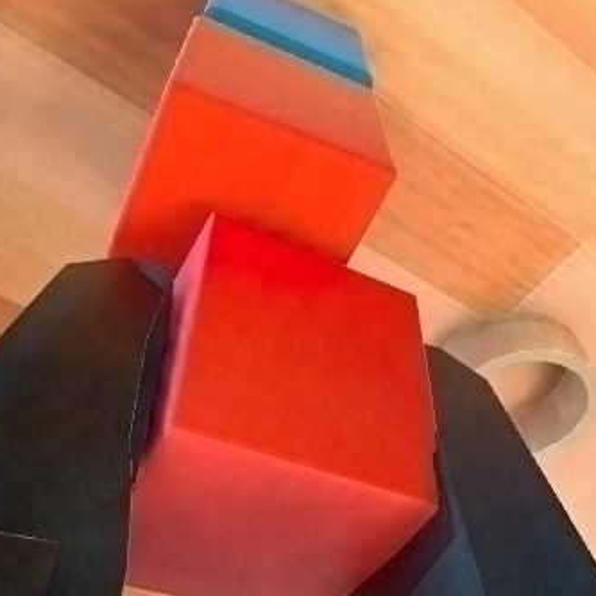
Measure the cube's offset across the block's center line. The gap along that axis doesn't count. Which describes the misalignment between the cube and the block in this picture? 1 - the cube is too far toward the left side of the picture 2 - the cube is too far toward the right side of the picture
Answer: 2

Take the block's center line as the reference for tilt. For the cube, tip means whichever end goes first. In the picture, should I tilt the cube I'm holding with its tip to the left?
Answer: Yes

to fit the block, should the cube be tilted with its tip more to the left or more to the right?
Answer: left

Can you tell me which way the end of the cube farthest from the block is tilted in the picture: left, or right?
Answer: Left

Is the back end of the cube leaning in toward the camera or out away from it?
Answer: away

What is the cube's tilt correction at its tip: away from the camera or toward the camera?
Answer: The tip needs 6° away from the camera.

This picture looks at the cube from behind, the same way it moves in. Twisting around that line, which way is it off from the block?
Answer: Clockwise.

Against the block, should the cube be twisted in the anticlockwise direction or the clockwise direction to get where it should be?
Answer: anticlockwise

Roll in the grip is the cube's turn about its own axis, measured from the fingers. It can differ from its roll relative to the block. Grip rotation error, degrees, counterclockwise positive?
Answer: -6°

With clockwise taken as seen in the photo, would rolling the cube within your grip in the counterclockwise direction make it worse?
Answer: No
